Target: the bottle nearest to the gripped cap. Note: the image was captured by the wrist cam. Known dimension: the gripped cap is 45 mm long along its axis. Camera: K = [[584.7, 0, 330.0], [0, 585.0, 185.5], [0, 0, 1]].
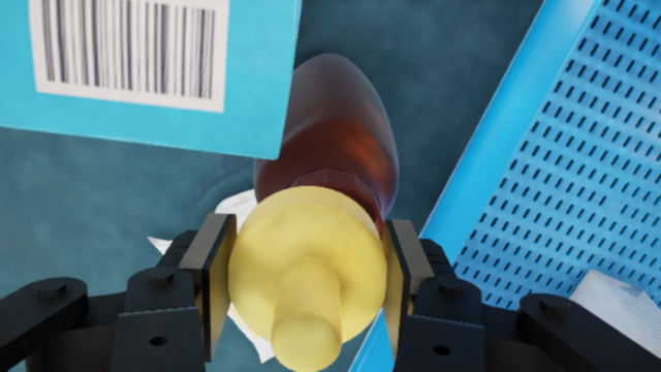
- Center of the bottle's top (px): [329, 231]
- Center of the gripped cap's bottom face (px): [308, 255]
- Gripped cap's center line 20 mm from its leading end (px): [307, 289]
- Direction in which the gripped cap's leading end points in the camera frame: [-0.03, -0.29, 0.96]
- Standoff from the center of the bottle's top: 21.8 mm
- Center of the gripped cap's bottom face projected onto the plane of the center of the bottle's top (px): [308, 219]
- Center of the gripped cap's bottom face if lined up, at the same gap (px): [332, 269]
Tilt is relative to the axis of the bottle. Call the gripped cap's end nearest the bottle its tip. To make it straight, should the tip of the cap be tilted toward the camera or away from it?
The tip should be tilted 7° toward the camera.
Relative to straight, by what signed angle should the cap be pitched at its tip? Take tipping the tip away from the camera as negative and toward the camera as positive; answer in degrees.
+7°
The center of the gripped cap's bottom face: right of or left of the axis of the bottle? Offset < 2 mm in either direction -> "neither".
Left
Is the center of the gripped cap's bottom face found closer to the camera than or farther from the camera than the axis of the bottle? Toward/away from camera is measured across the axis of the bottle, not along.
Closer
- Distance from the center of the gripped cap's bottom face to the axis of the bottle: 8.0 mm
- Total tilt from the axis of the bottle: 7°
